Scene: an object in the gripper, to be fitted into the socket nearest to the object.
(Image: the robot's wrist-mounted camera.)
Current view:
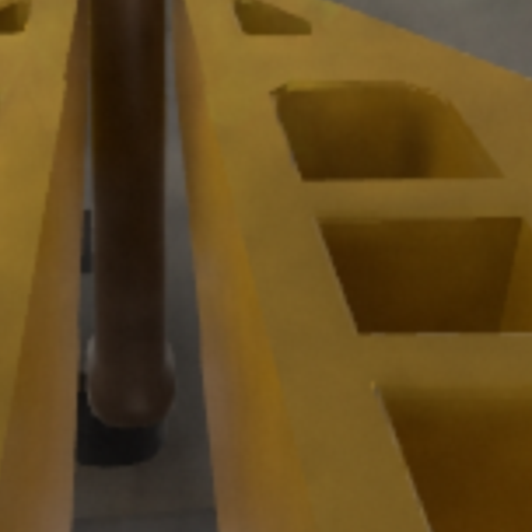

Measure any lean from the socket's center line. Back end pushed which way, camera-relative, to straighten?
Away from the camera.

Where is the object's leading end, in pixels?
[130, 392]

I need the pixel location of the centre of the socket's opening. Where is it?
[111, 414]

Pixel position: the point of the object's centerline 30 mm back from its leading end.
[127, 106]

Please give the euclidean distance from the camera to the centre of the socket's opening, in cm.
12.2 cm

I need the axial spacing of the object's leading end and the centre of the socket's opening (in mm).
1.9 mm

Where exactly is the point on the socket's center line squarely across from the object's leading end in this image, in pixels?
[111, 395]

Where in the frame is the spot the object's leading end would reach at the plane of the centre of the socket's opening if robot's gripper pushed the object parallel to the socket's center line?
[131, 411]

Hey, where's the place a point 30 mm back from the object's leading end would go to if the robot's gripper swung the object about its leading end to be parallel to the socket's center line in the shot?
[121, 84]
